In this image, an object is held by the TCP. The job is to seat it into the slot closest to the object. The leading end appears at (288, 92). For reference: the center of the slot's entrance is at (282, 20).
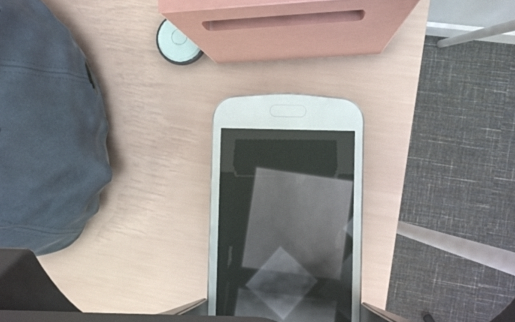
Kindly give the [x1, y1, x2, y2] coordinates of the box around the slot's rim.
[201, 9, 365, 30]

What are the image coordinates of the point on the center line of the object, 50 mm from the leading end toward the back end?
(285, 204)

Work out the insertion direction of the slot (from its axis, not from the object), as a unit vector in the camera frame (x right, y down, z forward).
[-0.03, -1.00, 0.02]

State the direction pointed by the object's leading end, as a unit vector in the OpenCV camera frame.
[0.02, -1.00, 0.03]

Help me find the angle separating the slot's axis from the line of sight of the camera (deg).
69°

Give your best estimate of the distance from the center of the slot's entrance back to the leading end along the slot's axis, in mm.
31 mm

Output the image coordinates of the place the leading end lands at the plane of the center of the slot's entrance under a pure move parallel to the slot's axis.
(286, 23)

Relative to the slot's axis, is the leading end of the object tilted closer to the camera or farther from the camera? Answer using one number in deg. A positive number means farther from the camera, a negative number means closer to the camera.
+1

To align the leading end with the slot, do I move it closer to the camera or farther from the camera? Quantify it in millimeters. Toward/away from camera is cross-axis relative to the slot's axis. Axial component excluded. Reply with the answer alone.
closer, 4 mm

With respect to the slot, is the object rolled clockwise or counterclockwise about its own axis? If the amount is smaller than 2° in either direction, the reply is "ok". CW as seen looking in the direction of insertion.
clockwise

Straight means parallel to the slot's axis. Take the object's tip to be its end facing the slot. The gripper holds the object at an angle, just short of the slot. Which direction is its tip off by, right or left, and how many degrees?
Right, 3 degrees
